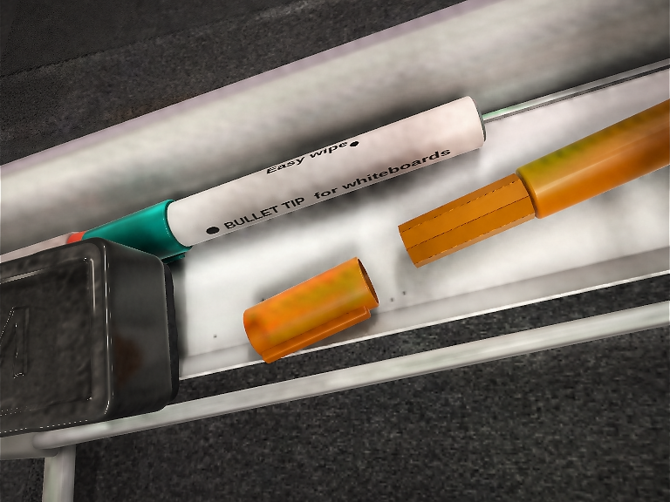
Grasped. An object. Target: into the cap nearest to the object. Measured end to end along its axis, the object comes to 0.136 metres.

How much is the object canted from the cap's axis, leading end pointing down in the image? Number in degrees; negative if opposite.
-0.8
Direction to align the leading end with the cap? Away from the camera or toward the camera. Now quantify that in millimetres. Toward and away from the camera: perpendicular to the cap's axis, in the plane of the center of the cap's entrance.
Can't tell exactly from this view: somewhere between 7 mm toward and 8 mm away. I'd look again from closer, or from another side.
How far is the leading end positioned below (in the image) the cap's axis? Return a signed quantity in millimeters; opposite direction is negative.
-4
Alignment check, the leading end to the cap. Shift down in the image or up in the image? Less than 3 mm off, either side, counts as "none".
down
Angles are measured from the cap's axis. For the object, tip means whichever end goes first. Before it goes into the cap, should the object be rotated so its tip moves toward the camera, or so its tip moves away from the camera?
It should be rotated so its tip moves toward the camera.
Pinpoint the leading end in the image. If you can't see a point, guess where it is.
(407, 246)
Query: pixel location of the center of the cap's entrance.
(368, 280)
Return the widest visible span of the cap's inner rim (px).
50
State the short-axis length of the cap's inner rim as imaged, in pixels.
4
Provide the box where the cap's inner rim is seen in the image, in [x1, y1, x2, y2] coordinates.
[357, 258, 378, 303]
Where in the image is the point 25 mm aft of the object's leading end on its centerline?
(488, 211)
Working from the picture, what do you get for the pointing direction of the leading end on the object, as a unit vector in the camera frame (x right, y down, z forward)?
[-0.89, 0.40, 0.23]
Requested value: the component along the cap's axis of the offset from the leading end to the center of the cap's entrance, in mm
15
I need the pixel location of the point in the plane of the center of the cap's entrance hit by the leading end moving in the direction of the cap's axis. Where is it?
(362, 267)
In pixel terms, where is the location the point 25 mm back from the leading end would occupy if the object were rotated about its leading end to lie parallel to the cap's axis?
(486, 211)
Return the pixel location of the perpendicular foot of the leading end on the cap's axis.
(413, 260)
